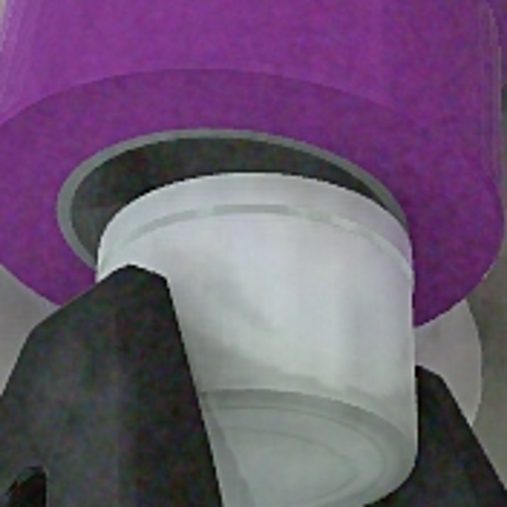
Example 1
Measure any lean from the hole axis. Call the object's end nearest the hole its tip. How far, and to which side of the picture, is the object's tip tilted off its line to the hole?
3.5° to the left
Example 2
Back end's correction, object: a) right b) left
b
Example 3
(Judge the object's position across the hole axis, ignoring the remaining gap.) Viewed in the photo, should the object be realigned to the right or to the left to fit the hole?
Left
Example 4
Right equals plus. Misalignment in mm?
2.2 mm
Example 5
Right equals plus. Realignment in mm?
-2.2 mm
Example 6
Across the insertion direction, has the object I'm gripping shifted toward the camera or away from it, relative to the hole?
It has shifted away from the camera.
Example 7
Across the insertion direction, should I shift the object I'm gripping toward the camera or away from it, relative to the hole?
I should shift it toward the camera.
